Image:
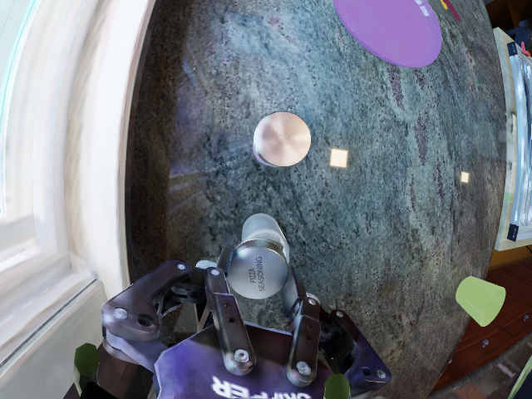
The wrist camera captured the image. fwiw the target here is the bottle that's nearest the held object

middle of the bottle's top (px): (266, 259)
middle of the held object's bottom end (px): (257, 265)
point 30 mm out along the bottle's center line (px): (270, 275)
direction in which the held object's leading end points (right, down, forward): [-0.08, -0.21, 0.97]
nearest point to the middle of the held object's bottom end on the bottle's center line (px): (268, 266)
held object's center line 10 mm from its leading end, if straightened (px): (257, 271)
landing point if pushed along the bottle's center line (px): (256, 258)
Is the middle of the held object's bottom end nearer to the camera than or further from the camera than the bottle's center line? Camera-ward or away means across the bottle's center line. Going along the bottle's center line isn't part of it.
nearer
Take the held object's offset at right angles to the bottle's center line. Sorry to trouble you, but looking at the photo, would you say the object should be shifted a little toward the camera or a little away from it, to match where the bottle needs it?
away
